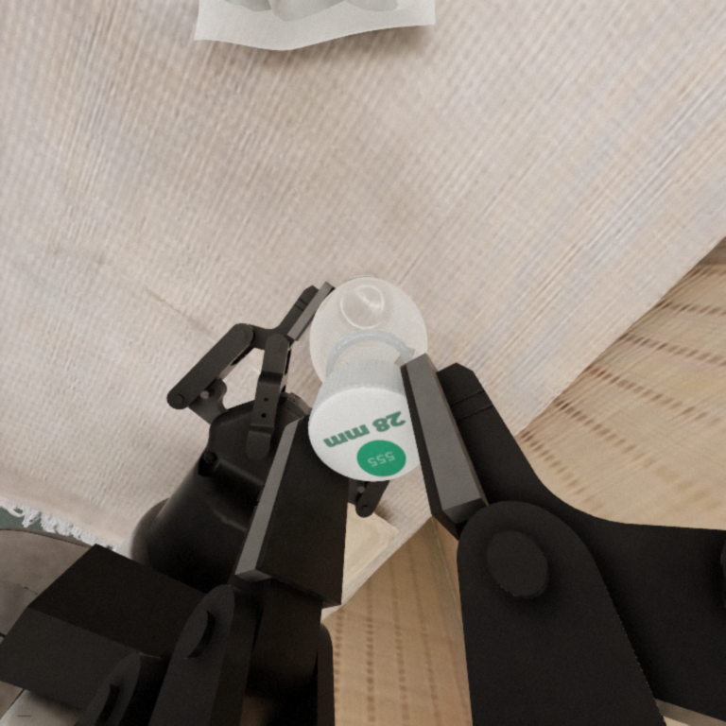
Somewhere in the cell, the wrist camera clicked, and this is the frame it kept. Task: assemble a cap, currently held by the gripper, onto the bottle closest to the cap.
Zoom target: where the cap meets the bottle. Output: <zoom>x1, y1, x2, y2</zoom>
<zoom>270, 330, 460, 520</zoom>
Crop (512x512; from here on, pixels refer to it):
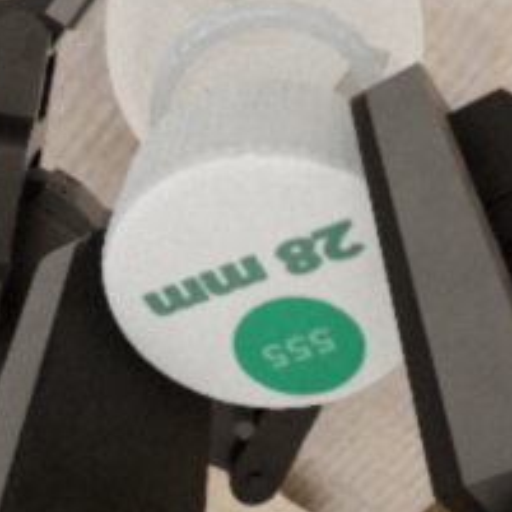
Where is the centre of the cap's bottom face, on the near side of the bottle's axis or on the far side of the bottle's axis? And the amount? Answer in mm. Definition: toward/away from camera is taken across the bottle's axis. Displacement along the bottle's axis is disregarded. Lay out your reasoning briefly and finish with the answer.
Leading end at (271, 208), bottle at (273, 168)
Gap along the axis ≈ 5.2 mm
Pushed straight on, it lands at (270, 186)
Its miss has a component of 18.6 px to the far side
Scale that way ≈ 8.12 px/mm
Offset = 18.6 / 8.12 = 2.3 mm
=> far side, 2.3 mm
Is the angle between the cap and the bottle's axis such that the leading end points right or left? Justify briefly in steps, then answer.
Leading end at (271, 208)
10 mm back along its center line: (265, 271)
If it were straight, that would be at (273, 259)
The difference has a component of 8.9 px left
At about 10.75 px/mm, that's 8.9 / 10.75 = 0.8 mm
Its tail end leans asin(0.8 / 10) = 5° that way, so its leading end points right
=> right
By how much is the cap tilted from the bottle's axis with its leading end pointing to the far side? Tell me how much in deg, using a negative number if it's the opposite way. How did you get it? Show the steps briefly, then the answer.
If it were straight, the cap would be seen about 28° from end-on
It's seen about 36° from end-on
Its tail end leans 36 - 28 = 8° to the far side, so its leading end points to the near side
=> -8
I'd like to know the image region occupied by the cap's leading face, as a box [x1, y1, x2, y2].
[127, 77, 420, 319]
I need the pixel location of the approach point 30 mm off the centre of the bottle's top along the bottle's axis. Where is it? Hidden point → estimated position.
(283, 341)
